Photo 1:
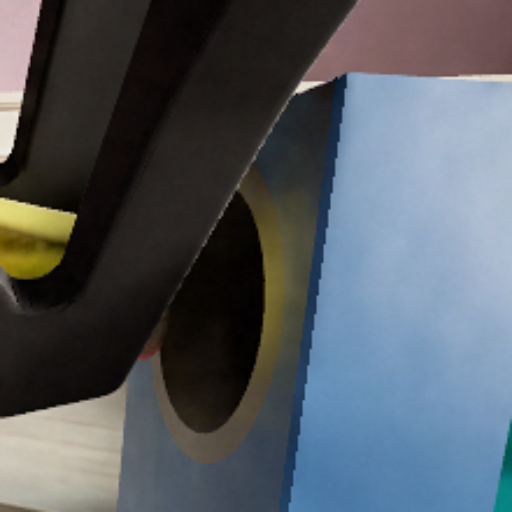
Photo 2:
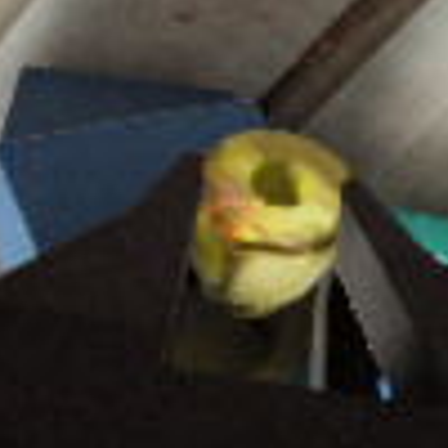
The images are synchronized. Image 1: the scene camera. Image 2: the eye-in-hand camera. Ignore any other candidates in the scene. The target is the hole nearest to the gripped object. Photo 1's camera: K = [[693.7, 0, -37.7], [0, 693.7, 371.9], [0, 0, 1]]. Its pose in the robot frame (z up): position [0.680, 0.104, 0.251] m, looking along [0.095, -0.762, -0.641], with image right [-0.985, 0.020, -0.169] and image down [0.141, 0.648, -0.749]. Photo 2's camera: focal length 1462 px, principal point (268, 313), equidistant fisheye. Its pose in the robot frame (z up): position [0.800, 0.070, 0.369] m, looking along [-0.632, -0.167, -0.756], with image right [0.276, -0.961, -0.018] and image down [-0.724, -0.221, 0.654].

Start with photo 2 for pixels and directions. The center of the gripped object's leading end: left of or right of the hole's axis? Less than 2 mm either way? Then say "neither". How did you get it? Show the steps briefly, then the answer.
Leading end at (243, 282), hole at (202, 304)
Gap along the axis ≈ 3.9 mm
Pushed straight in, it lands at (236, 297)
Its miss has a component of 28.5 px right
Scale that way ≈ 6.7 px/mm
Offset = 28.5 / 6.7 = 4.3 mm
Answer: Right
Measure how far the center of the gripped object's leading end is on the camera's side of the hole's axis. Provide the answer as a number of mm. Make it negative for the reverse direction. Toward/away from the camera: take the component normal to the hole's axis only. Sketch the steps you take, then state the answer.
Photo 2: leading end at (243, 282), hole at (202, 304)
Photo 1: leading end at (150, 303), hole at (202, 311)
Let g be the gap along the axis, d the offset away from photo 2's camera, and s the offset to the right in photo 2
s ≈ 4.3 mm
In photo 2 it looks 5.3 mm out along the axis: 0.6 g + 0.8 d - 0.01 s = 5.3
In photo 1 it looks 5.7 mm out along the axis: 0.93 g + 0.27 d + 0.25 s = 5.7
Solving: g = 3.9 mm, d = 3.8 mm
Answer: -3.8
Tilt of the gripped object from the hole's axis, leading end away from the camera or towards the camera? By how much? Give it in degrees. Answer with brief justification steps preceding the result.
If it were straight, the gripped object would be seen about 39° from end-on
It's seen about 39° from end-on
Its tail end leans 39 - 39 = 0°
Answer: 0 degrees
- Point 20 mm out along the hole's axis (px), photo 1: (17, 303)
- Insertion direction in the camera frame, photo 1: [1.00, 0.03, 0.06]
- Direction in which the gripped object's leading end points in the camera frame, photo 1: [1.00, 0.01, 0.07]
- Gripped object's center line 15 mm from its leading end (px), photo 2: (267, 219)
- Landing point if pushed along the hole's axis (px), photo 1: (183, 305)
